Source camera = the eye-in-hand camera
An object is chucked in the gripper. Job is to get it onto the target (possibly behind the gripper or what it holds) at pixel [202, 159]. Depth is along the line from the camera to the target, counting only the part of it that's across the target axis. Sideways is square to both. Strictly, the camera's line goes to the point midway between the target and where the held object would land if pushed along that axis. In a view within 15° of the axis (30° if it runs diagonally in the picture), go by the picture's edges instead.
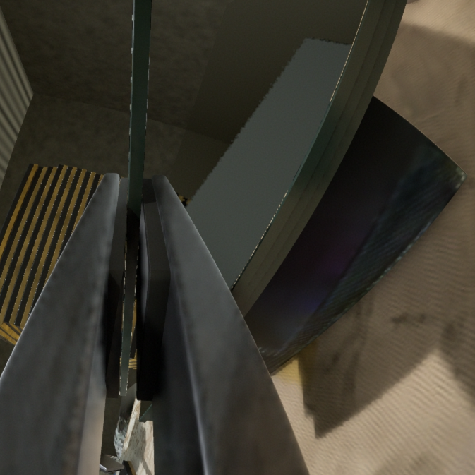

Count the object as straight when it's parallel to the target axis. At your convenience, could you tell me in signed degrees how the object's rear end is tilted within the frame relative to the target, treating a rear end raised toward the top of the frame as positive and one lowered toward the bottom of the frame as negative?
-13°
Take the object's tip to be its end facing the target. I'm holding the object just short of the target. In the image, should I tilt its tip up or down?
Down
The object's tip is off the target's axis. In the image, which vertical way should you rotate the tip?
Down
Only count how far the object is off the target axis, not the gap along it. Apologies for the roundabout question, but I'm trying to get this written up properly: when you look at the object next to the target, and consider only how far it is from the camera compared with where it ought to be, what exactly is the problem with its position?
It's too far from the camera
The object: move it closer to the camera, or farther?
Closer
